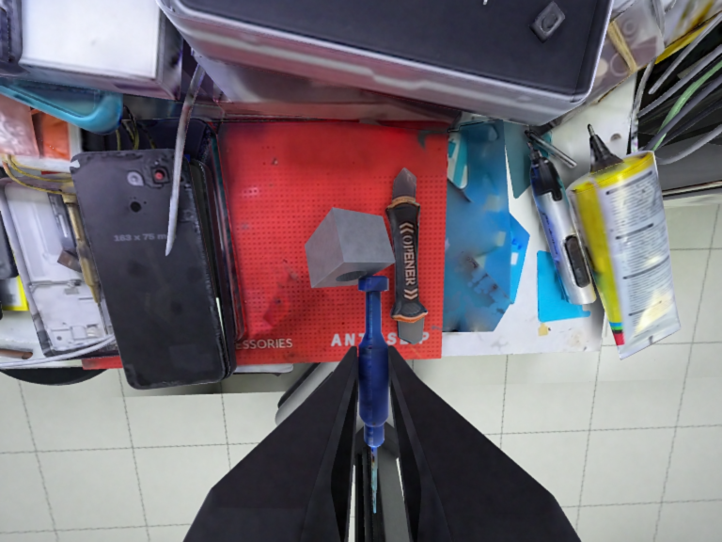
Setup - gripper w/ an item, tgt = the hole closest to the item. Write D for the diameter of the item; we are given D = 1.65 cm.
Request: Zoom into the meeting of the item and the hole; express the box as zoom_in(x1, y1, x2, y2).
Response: zoom_in(270, 240, 430, 400)
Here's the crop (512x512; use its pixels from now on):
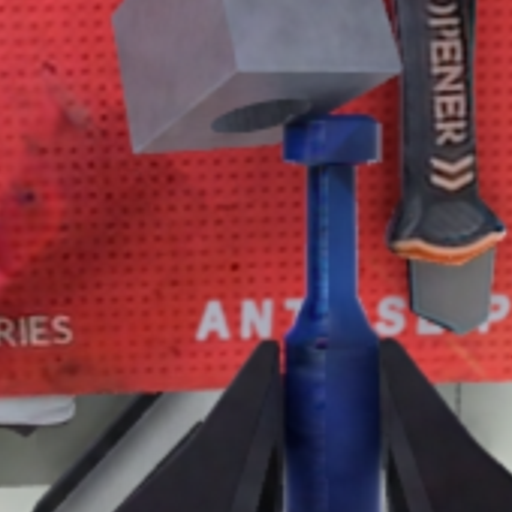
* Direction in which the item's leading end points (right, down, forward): [0.00, -1.00, 0.09]
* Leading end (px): (330, 116)
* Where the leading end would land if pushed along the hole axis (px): (327, 103)
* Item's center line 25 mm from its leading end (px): (331, 266)
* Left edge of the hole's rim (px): (211, 128)

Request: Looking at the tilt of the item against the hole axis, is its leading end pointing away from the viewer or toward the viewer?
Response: Toward

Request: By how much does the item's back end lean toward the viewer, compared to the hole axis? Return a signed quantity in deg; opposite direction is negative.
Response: -11
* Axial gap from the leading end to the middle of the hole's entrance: 2.2 mm
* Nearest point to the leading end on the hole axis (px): (263, 129)

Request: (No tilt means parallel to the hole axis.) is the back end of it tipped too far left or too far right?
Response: left

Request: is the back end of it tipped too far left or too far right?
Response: left
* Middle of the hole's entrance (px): (261, 117)
